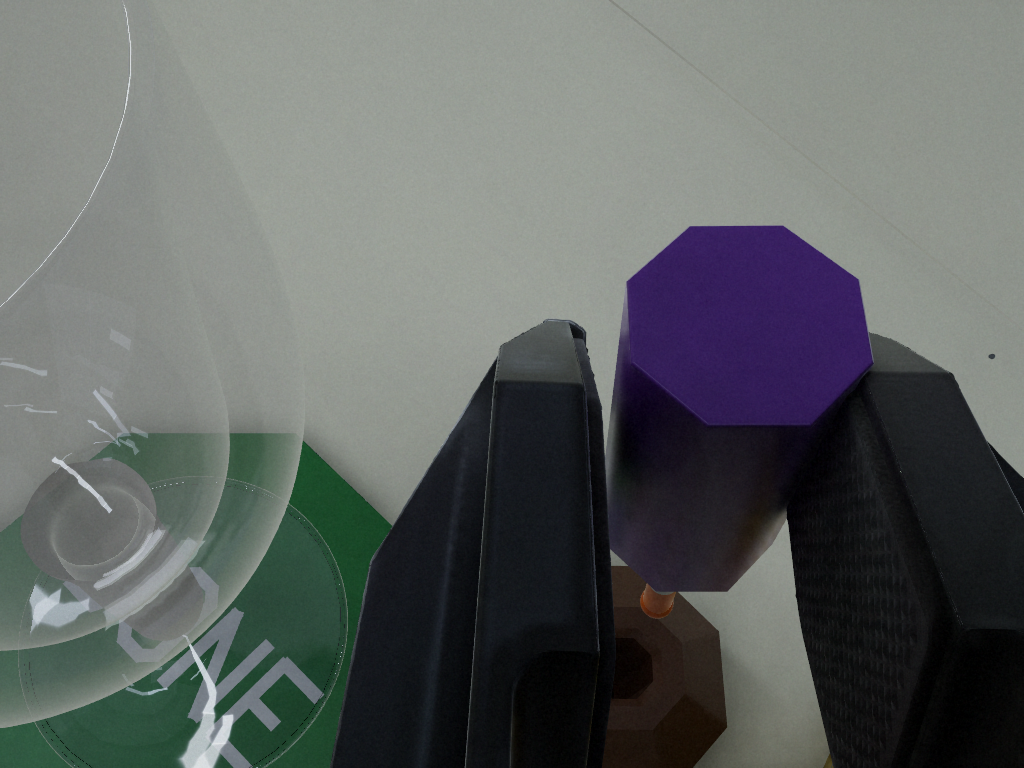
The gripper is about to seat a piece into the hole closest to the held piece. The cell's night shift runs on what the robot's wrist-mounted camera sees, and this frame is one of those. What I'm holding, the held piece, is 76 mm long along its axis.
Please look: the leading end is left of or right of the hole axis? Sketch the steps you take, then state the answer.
Leading end at (655, 606), hole at (624, 666)
Gap along the axis ≈ 49.2 mm
Pushed straight in, it lands at (594, 665)
Its miss has a component of 30.8 px left
Scale that way ≈ 5.39 px/mm
Offset = 30.8 / 5.39 = 5.7 mm
=> left

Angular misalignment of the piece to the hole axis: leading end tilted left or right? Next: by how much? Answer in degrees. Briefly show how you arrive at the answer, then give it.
Leading end at (655, 606)
50 mm back along its center line: (702, 460)
If it were straight, that would be at (773, 492)
The difference has a component of 66.4 px left
At about 10.04 px/mm, that's 66.4 / 10.04 = 6.6 mm
Its rear end leans asin(6.6 / 50) = 8° that way, so its leading end points right
=> right, 8°

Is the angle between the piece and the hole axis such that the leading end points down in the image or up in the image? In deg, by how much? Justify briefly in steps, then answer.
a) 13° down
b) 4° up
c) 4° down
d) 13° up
Leading end at (655, 606)
50 mm back along its center line: (702, 460)
If it were straight, that would be at (773, 492)
The difference has a component of 32.1 px up in the image
At about 9.79 px/mm, that's 32.1 / 9.79 = 3.3 mm
Its rear end leans asin(3.3 / 50) = 4° that way, so its leading end points down in the image
=> c
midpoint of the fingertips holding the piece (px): (704, 336)
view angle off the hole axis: 15°
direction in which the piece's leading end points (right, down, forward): [0.03, 0.47, 0.88]
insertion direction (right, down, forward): [-0.10, 0.41, 0.90]
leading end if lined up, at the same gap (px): (695, 608)
